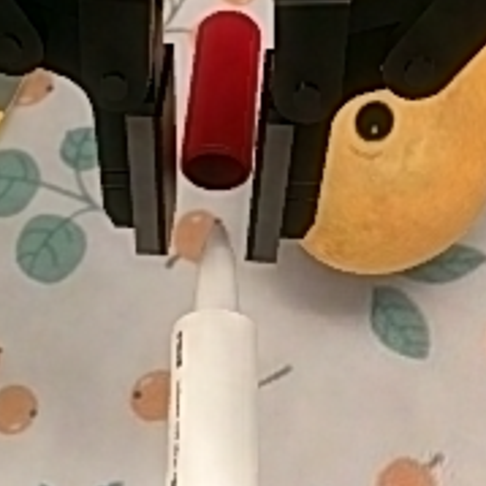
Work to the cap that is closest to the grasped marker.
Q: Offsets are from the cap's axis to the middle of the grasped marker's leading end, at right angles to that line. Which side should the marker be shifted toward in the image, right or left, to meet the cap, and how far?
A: Left, 1.7 mm
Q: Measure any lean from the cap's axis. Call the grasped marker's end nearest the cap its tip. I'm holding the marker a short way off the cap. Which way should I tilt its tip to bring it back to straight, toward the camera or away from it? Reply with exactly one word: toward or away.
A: toward
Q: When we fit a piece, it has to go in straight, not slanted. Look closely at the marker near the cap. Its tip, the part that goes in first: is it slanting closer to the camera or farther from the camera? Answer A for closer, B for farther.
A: B
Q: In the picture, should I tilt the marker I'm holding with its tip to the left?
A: No
